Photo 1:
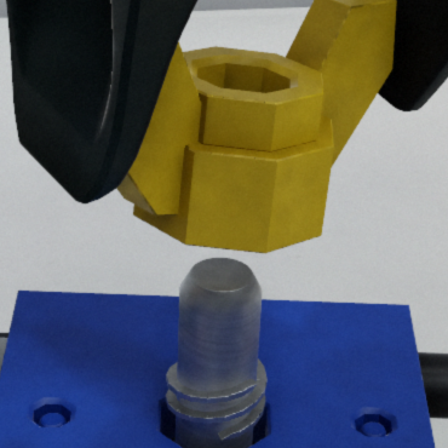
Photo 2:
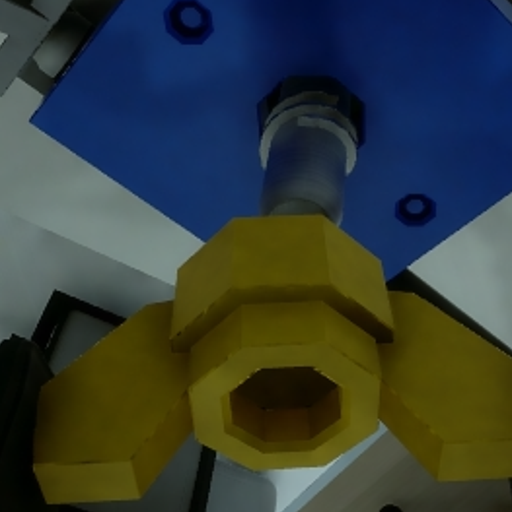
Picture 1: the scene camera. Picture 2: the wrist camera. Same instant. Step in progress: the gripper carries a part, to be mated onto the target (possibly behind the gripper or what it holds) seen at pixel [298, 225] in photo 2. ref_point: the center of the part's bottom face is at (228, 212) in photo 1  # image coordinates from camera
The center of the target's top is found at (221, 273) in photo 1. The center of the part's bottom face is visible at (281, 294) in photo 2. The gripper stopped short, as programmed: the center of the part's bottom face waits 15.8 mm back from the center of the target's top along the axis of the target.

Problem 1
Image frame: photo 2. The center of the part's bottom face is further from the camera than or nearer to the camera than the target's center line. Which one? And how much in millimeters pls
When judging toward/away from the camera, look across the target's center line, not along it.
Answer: 3 mm further
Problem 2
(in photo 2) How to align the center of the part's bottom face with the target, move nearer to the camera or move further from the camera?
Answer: Nearer
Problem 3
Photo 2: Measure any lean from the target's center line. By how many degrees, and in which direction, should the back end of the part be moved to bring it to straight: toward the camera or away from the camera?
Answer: 4°, away from the camera
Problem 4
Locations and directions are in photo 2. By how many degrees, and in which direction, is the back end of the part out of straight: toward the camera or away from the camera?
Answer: 4°, toward the camera
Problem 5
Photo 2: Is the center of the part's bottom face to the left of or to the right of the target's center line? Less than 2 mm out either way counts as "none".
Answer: none
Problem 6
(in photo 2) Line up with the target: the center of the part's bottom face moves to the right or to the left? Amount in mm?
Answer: 1 mm right
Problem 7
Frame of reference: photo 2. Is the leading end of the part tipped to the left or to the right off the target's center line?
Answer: Left
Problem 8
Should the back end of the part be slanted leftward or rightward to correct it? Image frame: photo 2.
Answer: It should be slanted leftward.
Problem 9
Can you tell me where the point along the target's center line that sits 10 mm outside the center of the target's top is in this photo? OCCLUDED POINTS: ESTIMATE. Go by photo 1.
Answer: (223, 229)
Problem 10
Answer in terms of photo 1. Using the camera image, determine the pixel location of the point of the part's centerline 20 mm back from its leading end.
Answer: (240, 110)
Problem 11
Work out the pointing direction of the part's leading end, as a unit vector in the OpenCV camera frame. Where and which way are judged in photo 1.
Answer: [-0.13, 0.90, 0.43]
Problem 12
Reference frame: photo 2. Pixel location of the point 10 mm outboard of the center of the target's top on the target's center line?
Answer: (294, 260)
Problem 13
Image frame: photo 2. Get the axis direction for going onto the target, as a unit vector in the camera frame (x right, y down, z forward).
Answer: [0.06, -0.69, 0.72]
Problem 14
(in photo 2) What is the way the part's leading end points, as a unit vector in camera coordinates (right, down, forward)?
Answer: [-0.07, -0.66, 0.75]
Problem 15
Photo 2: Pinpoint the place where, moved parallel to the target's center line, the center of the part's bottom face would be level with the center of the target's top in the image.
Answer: (289, 237)
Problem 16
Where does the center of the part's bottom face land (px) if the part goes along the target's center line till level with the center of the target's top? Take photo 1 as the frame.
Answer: (225, 283)
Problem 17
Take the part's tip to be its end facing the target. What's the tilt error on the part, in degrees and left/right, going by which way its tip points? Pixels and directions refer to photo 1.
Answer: 3° left
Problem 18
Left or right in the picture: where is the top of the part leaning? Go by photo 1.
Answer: Right
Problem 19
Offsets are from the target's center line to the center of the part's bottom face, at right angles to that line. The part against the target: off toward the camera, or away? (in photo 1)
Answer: toward the camera
